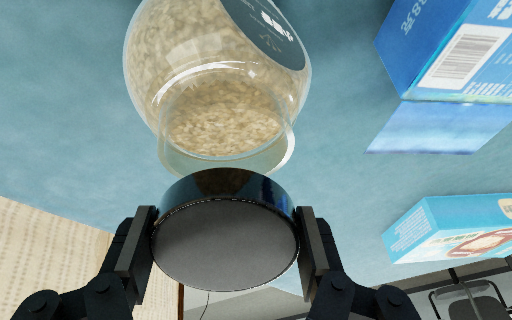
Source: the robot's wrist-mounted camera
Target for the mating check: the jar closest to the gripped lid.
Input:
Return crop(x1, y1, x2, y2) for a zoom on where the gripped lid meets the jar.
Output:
crop(130, 40, 380, 290)
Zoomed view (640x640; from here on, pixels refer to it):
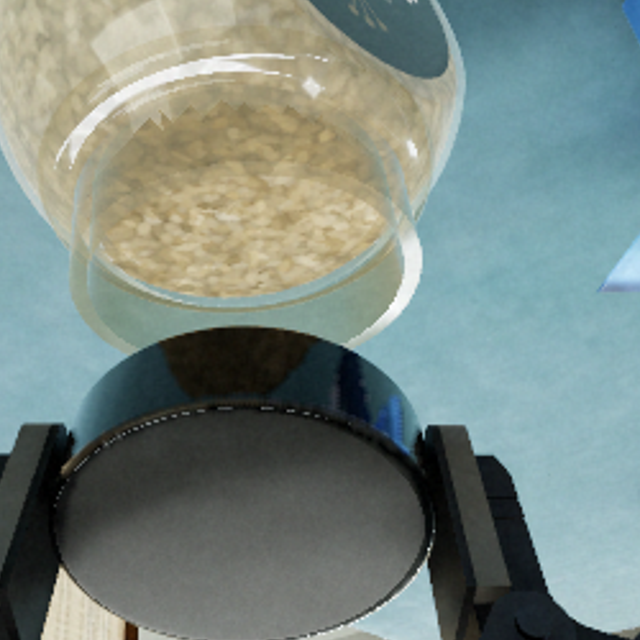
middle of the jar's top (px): (250, 287)
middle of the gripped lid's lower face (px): (249, 461)
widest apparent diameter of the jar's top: 351 px
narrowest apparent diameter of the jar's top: 214 px
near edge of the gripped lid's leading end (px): (242, 323)
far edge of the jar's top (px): (256, 376)
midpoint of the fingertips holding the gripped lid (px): (248, 460)
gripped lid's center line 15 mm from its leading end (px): (246, 525)
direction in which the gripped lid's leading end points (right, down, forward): [-0.04, -0.60, 0.80]
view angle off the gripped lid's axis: 47.5 degrees
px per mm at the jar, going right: 5.7
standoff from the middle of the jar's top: 20 mm
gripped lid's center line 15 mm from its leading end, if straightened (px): (254, 538)
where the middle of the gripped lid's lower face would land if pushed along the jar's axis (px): (242, 370)
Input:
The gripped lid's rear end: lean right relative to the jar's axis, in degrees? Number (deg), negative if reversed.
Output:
-4.7
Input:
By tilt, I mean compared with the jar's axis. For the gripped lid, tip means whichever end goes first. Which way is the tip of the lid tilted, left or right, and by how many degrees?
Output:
Right, 4.7 degrees
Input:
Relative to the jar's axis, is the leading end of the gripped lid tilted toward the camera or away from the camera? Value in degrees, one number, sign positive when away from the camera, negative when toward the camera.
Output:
17.8
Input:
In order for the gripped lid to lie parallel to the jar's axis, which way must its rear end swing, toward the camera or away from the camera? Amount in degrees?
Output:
away, 17.8 degrees
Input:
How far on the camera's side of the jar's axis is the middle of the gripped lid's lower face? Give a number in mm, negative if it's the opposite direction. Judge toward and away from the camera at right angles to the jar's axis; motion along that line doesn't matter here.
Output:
-28
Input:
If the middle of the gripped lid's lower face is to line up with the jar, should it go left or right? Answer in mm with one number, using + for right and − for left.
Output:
3
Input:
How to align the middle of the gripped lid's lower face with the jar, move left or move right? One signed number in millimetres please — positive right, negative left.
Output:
3
